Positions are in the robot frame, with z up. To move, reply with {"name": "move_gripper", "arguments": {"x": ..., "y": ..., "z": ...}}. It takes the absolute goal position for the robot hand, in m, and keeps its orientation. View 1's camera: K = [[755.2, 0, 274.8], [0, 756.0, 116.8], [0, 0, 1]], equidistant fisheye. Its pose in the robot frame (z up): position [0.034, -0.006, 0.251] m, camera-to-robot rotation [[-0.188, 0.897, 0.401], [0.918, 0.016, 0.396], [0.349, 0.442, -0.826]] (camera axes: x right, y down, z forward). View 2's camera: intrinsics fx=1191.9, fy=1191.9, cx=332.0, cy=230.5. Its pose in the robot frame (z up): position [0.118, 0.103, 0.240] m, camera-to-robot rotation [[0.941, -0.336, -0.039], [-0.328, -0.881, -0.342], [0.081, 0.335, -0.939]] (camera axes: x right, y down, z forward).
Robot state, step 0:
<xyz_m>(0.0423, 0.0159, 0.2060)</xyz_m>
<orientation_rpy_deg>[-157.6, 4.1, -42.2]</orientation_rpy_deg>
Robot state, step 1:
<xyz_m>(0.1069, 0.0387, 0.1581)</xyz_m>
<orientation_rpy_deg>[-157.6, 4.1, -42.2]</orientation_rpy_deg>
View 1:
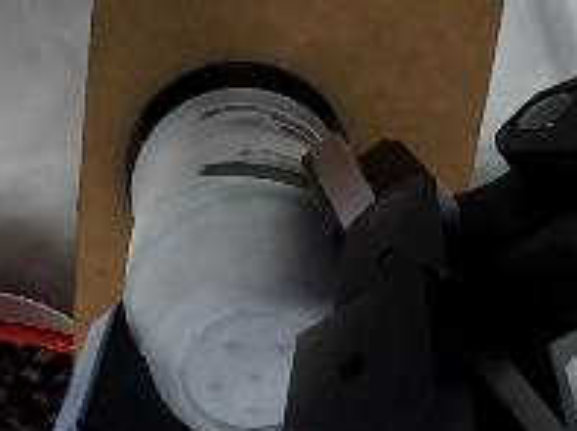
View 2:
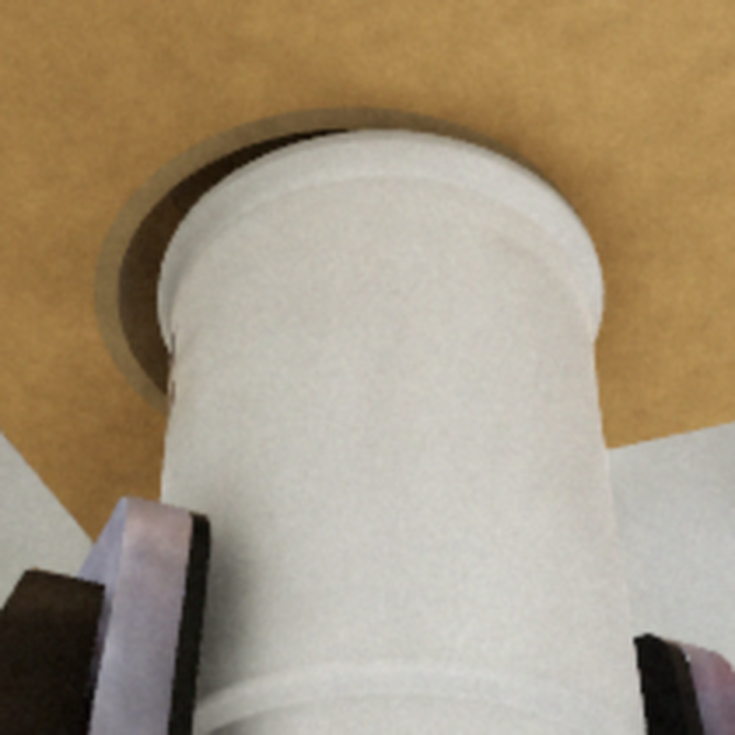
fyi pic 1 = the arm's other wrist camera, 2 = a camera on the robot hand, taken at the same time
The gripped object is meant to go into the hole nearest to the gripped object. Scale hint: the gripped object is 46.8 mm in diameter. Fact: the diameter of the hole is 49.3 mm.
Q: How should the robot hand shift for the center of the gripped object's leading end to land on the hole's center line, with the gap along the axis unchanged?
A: {"name": "move_gripper", "arguments": {"x": 0.1030, "y": 0.0379, "z": 0.1571}}
